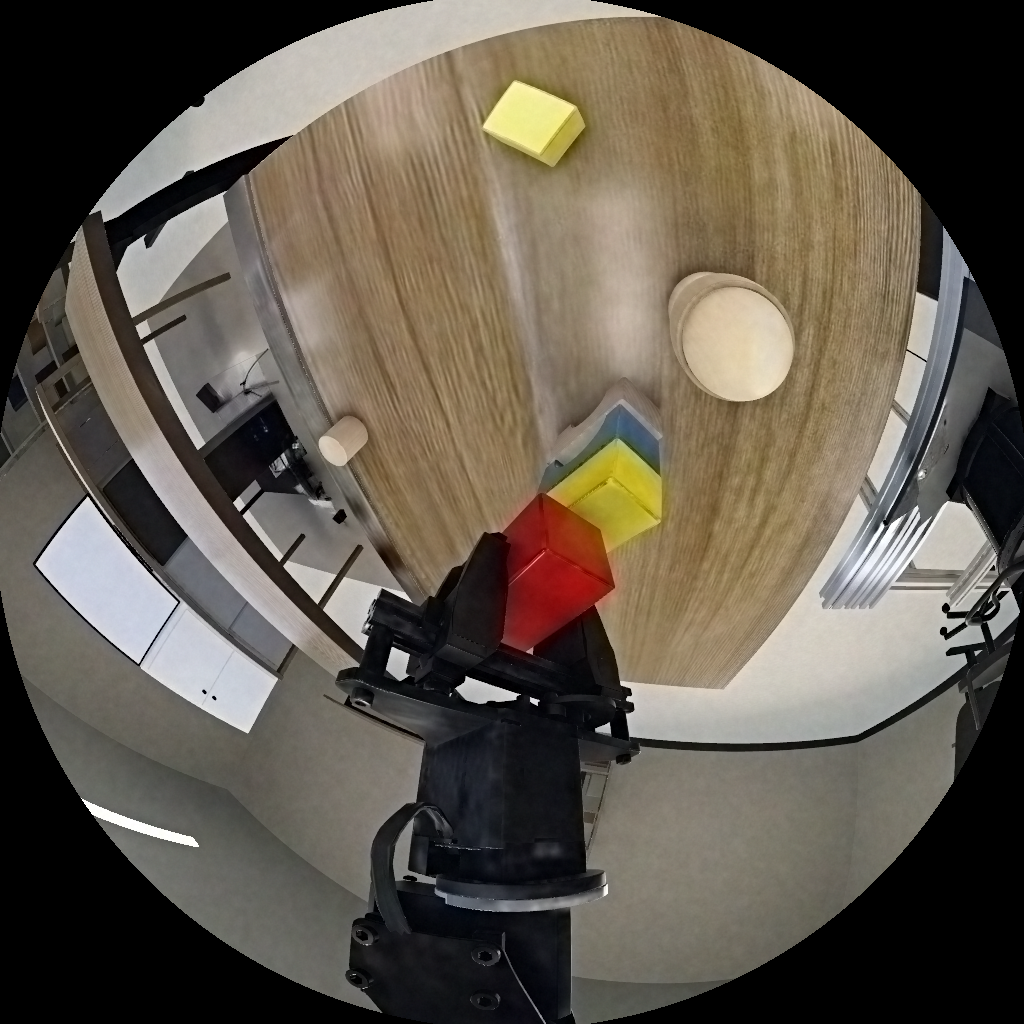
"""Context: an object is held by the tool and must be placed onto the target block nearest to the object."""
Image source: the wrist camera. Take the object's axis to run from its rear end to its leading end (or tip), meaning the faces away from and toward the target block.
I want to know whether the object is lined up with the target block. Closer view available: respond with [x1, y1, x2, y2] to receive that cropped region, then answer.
[360, 330, 740, 710]
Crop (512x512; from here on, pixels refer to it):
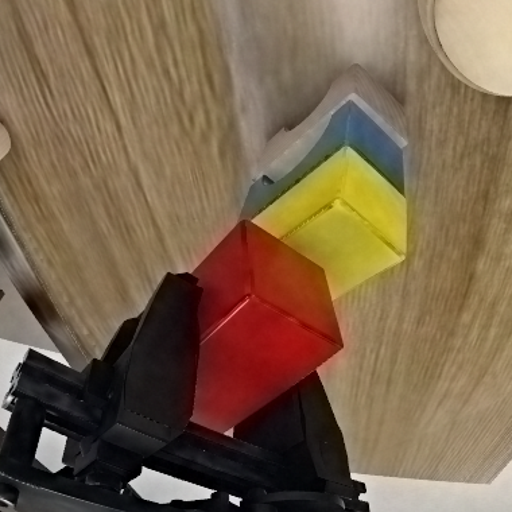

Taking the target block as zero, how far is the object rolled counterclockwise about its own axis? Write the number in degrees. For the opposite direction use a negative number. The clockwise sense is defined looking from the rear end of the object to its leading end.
0.3

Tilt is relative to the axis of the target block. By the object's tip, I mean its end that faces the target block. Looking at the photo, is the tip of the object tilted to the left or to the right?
To the left.

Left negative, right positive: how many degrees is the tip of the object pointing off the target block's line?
-14.6°

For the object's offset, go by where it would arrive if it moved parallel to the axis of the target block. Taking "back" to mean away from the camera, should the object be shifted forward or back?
forward

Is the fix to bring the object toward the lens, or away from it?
Toward the lens, 8.1 mm.

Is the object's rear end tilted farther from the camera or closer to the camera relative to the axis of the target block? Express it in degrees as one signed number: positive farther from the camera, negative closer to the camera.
-10.6

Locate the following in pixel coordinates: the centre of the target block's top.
(301, 276)

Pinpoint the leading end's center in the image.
(220, 307)

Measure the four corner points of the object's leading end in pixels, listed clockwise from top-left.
(244, 214), (326, 268), (201, 375), (127, 339)

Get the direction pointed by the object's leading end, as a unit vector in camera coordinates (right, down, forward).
[0.02, -0.59, 0.81]

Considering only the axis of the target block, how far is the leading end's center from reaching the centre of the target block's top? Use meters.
0.0143 m

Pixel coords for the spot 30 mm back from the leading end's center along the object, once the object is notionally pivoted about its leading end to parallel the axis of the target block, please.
(189, 391)

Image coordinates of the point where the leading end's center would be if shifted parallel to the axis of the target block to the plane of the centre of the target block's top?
(232, 274)
